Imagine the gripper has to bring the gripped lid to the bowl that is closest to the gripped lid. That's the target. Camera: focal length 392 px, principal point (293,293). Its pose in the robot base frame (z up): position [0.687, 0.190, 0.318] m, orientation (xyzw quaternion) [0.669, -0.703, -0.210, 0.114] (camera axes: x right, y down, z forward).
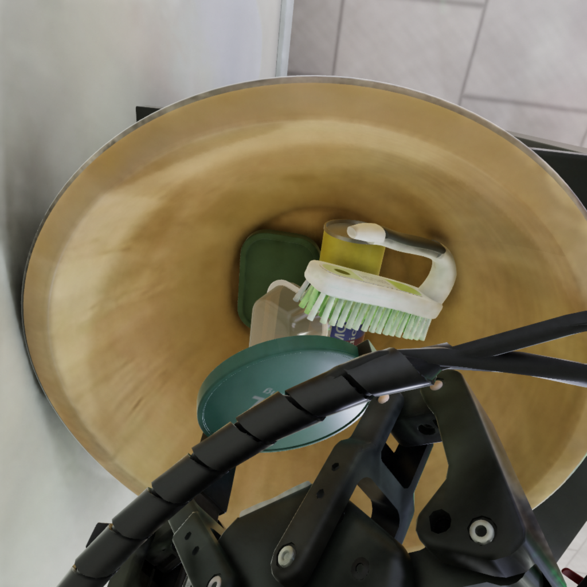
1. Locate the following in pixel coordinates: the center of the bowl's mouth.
(299,398)
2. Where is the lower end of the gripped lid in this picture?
(287,394)
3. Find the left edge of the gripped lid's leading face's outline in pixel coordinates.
(196,405)
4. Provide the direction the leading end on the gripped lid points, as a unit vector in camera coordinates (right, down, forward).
[-0.19, -0.67, 0.72]
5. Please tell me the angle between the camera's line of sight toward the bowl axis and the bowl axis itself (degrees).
42
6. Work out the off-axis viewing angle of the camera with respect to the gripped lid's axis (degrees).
58
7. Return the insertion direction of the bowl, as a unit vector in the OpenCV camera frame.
[0.12, -0.45, 0.89]
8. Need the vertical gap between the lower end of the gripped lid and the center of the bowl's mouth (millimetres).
19.8
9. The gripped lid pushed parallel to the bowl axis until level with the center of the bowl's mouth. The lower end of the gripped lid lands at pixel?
(292,369)
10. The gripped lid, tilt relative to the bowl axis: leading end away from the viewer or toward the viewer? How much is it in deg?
14 degrees toward
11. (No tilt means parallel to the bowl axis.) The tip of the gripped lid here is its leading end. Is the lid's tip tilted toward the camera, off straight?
Yes.
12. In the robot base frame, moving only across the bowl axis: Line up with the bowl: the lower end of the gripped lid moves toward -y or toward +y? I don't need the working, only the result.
-y
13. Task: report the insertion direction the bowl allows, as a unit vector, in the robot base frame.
[0.00, 0.00, -1.00]
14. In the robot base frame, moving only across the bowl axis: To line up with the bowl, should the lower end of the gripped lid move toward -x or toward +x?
-x
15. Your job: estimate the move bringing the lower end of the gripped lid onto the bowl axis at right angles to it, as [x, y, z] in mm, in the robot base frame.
[-19.5, -2.0, 0.0]
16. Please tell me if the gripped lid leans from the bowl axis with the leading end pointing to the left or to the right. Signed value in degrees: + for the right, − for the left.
-20
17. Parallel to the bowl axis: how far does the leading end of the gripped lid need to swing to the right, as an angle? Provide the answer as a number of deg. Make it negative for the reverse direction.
20
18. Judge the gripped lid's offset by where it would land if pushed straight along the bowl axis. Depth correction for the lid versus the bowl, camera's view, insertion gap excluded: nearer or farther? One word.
farther
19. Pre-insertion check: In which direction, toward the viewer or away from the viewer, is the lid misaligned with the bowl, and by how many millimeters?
Toward the viewer, 18.6 mm
